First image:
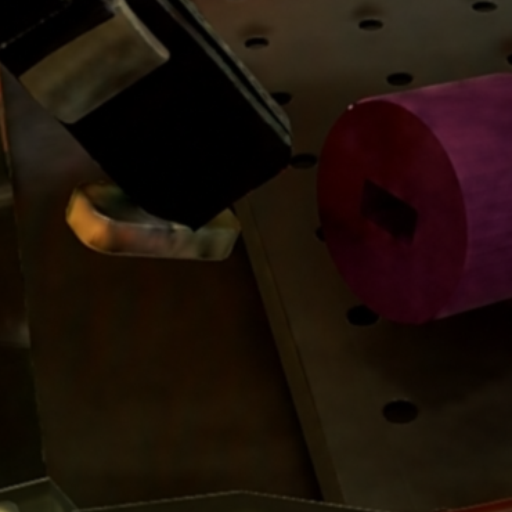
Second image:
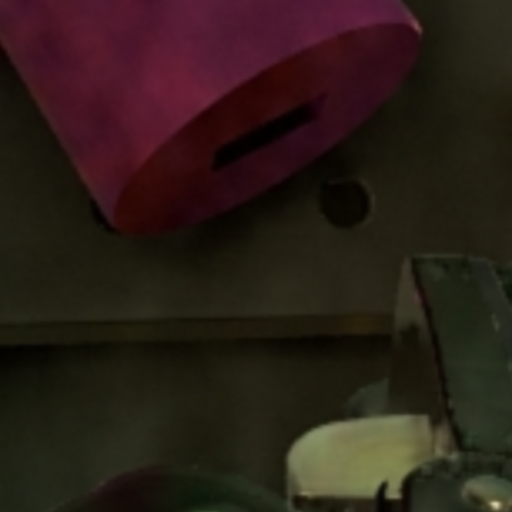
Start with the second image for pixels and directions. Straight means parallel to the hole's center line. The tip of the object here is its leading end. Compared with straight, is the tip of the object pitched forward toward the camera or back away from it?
The tip is pitched back away from the camera.
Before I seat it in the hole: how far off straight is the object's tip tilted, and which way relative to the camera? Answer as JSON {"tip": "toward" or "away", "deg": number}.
{"tip": "away", "deg": 14}
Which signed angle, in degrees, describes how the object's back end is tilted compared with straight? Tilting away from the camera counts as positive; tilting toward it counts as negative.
-14°
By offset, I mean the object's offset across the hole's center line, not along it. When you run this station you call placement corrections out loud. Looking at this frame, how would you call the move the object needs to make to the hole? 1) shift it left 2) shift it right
2
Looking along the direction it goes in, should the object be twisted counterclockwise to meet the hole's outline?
Yes.
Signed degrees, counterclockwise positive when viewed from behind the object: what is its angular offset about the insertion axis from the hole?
-8
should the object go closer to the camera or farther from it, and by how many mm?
farther from the camera, 2.3 mm
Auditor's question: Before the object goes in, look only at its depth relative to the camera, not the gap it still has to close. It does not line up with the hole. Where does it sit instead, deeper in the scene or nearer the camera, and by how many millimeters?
Nearer the camera, 2.3 mm
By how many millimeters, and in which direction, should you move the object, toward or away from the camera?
2.3 mm away from the camera
